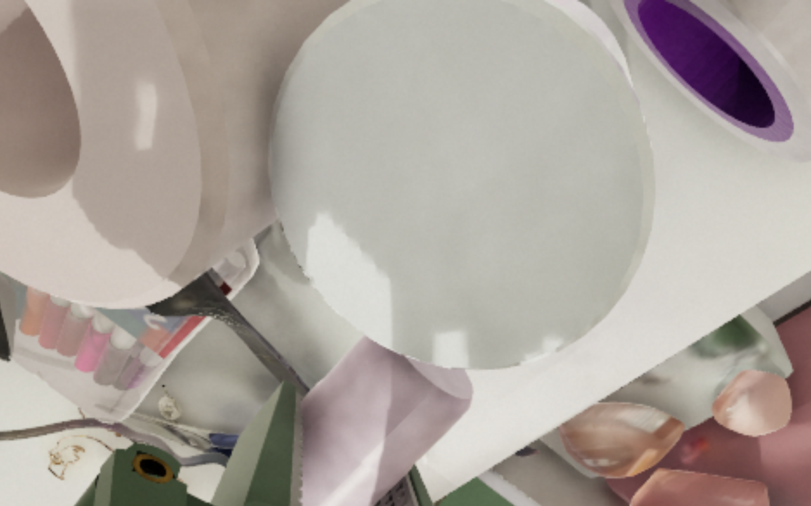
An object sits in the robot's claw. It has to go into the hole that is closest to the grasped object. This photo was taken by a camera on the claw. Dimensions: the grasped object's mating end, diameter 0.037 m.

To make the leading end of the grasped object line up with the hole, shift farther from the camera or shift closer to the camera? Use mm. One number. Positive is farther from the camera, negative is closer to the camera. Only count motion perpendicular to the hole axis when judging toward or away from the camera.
-2.0
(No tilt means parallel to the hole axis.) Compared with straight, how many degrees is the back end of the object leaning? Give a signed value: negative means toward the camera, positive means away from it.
-6°
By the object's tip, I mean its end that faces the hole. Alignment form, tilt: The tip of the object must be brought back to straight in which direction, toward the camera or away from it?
The tip must be brought back 6° toward the camera.
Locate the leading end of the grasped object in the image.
(432, 356)
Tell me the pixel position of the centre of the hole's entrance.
(703, 66)
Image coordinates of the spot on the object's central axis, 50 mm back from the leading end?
(326, 465)
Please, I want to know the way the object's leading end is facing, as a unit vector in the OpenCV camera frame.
[0.67, -0.69, -0.28]
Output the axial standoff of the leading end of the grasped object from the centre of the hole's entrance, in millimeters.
93.7 mm
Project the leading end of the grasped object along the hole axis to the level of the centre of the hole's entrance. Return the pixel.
(700, 67)
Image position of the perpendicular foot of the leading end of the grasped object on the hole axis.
(430, 358)
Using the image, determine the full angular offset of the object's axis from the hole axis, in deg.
6°
